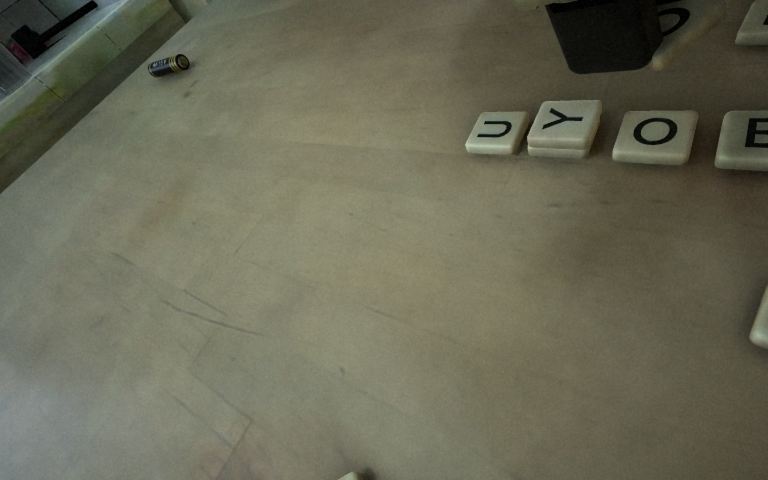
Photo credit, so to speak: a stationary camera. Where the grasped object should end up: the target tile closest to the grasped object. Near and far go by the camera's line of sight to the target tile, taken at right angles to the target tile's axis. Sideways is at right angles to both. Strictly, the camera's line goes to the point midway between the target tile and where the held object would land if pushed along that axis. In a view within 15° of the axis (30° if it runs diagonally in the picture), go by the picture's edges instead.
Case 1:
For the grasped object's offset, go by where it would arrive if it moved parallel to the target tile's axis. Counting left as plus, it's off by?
1.1 mm
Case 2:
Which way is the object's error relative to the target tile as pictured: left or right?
Left
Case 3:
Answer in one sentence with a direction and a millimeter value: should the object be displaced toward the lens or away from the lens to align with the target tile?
It should be displaced 6.5 mm toward the lens.
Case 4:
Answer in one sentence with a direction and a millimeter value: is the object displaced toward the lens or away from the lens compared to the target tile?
It is displaced 6.5 mm away from the lens.
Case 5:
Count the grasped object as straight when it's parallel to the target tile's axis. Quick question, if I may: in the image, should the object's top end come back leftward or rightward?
It should come back 16° rightward.
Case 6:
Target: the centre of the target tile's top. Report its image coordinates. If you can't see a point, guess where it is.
x=654, y=130
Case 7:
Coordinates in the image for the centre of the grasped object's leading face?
x=663, y=39
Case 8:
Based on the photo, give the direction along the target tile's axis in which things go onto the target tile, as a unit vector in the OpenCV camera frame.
[0.40, 0.56, 0.73]
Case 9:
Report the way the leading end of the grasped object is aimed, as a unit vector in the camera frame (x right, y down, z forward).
[0.62, 0.54, 0.56]
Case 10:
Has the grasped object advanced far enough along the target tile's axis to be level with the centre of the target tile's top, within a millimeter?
no
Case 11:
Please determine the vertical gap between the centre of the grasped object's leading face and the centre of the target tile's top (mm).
25.2 mm
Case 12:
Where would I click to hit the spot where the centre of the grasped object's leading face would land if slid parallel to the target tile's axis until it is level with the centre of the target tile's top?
x=652, y=116
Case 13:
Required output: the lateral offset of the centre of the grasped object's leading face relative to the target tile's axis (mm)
6.6 mm
